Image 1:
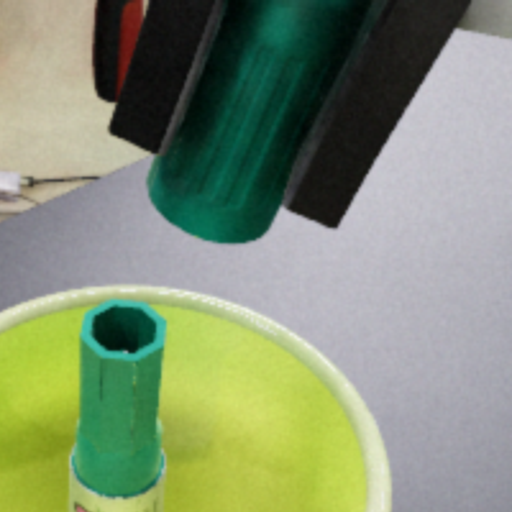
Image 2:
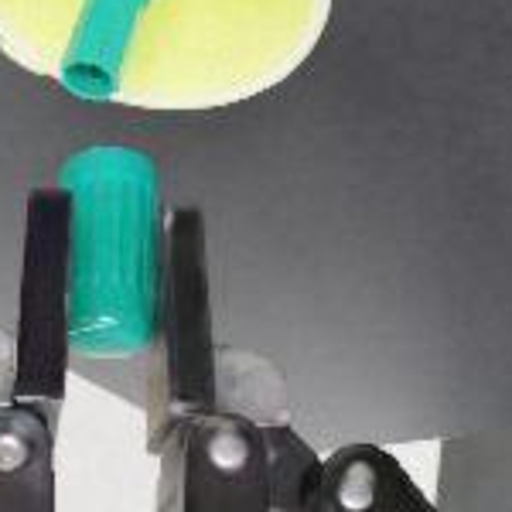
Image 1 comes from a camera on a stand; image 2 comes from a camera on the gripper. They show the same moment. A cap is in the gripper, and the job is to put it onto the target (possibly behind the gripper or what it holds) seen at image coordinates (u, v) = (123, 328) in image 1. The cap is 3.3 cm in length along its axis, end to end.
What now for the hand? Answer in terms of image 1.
Swing the cap's tail end 14° left, pivoting on its leading end. Move the cap 10 mm left and 1 mm towards the camera. Then push it straight on.
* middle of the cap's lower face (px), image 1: [209, 198]
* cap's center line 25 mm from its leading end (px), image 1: [285, 20]
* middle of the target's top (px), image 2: [88, 79]
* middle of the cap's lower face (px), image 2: [108, 175]
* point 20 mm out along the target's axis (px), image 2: [60, 158]
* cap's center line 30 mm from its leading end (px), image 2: [105, 330]
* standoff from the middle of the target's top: 23 mm
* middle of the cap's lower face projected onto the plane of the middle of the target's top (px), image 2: [137, 80]
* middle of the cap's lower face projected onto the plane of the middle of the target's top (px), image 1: [193, 328]
